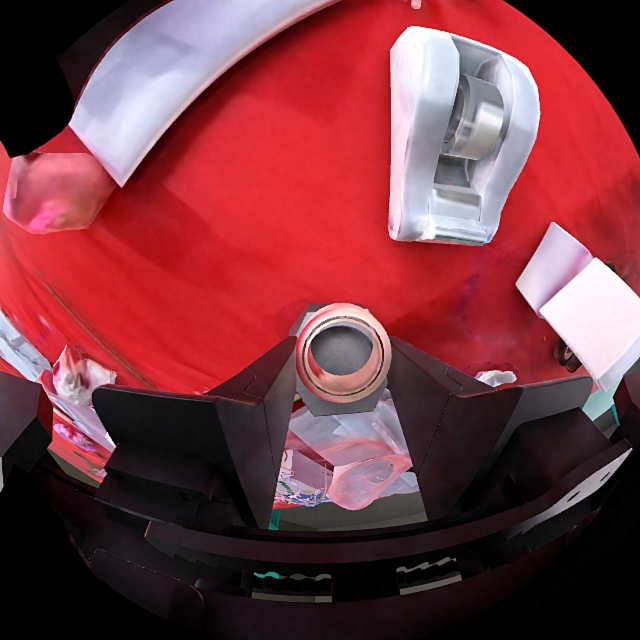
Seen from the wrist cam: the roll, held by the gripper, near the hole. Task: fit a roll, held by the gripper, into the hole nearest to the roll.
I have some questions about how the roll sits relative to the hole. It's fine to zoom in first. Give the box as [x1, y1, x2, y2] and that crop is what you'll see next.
[230, 230, 430, 430]
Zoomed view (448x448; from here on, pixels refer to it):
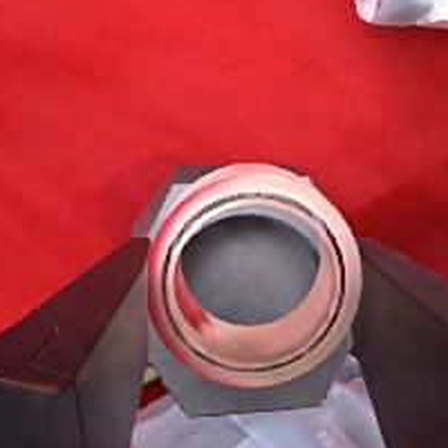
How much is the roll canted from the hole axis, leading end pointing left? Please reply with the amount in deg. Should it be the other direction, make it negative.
-4
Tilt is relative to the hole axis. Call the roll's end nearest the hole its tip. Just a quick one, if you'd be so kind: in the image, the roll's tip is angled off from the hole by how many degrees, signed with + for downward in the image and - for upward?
-13°
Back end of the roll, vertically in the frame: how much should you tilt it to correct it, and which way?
13°, up
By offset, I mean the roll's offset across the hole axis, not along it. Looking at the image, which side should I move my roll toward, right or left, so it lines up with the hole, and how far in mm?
Right, 2 mm
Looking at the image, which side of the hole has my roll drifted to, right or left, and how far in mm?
Left, 2 mm
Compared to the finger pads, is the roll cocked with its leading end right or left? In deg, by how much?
right, 3 degrees
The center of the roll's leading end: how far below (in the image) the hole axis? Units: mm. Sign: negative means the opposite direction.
-9
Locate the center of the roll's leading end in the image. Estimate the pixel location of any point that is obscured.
[250, 258]
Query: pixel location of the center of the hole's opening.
[249, 298]
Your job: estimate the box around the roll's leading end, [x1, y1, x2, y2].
[157, 163, 343, 346]
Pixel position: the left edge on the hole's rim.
[163, 298]
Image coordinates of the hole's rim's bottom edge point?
[248, 380]
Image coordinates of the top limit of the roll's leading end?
[251, 162]
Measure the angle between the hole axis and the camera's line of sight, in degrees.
8 degrees
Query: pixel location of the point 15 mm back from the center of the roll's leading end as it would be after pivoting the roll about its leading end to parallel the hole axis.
[260, 260]
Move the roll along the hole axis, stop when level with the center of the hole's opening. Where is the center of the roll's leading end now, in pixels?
[242, 256]
